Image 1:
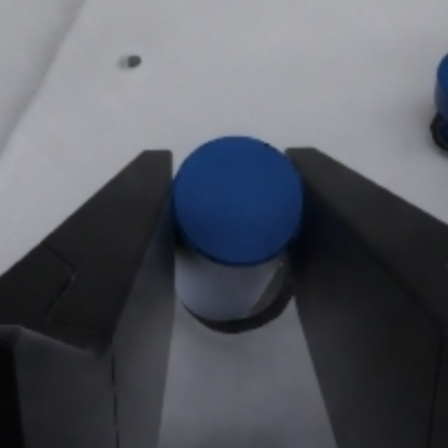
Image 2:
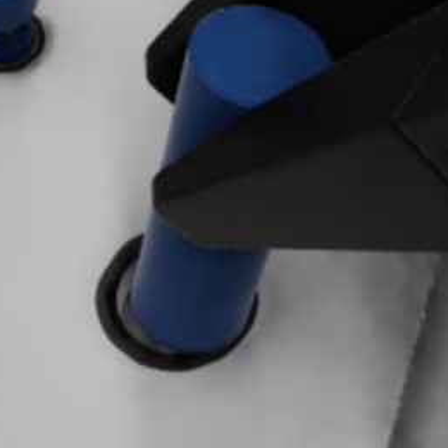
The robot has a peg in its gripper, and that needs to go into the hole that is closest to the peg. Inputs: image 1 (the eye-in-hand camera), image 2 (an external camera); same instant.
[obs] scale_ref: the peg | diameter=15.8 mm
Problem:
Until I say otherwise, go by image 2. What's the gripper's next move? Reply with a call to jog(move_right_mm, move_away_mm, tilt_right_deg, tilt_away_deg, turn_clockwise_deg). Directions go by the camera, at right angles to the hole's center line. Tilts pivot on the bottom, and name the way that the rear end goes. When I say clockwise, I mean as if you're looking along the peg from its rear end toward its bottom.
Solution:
jog(-1.3, 2.7, -11, -10, 0)
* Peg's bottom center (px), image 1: (219, 274)
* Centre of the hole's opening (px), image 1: (235, 271)
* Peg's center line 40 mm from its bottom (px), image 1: (233, 217)
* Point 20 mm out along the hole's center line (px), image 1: (220, 225)
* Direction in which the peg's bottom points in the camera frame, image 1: [0.03, 0.39, 0.92]
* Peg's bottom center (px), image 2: (189, 305)
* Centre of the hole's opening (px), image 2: (178, 295)
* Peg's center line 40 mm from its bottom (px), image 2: (245, 110)
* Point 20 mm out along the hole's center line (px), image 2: (174, 232)
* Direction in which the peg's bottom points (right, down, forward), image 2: [-0.25, 0.62, 0.74]
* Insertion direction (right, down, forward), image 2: [-0.09, 0.48, 0.87]
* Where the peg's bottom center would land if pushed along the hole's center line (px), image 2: (189, 313)
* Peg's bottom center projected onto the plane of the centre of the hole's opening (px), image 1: (221, 280)
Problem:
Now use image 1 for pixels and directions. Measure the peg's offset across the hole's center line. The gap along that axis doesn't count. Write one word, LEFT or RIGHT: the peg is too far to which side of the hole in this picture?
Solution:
LEFT
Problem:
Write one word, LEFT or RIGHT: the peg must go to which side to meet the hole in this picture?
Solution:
RIGHT
